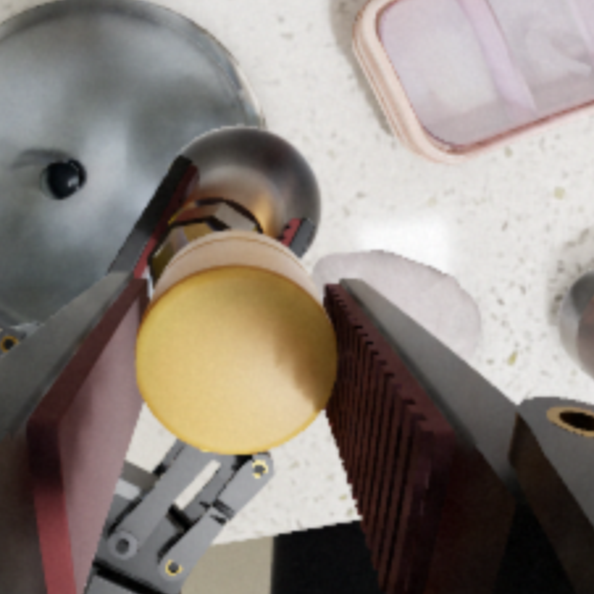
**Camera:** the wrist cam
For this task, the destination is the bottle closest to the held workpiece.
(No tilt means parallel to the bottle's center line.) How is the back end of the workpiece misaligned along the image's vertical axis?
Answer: Tilted down
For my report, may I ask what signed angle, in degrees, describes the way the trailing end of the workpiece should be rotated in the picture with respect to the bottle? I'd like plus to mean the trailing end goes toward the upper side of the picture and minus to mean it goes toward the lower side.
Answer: +3°
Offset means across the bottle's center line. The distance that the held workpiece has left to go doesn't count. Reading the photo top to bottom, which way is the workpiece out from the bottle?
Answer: Toward the bottom
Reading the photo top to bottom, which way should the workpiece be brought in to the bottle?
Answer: Toward the top
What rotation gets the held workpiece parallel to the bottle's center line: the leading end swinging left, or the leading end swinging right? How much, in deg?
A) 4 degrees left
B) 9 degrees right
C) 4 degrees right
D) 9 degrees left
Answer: C
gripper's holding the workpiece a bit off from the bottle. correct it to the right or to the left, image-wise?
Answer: to the left
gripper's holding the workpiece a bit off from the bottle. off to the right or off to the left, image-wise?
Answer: to the right
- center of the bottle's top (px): (201, 269)
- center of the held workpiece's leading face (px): (235, 307)
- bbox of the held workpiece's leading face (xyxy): [155, 229, 315, 379]
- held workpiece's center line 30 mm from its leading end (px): (235, 362)
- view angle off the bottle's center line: 14 degrees
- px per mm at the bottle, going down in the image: 3.9
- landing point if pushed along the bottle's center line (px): (244, 276)
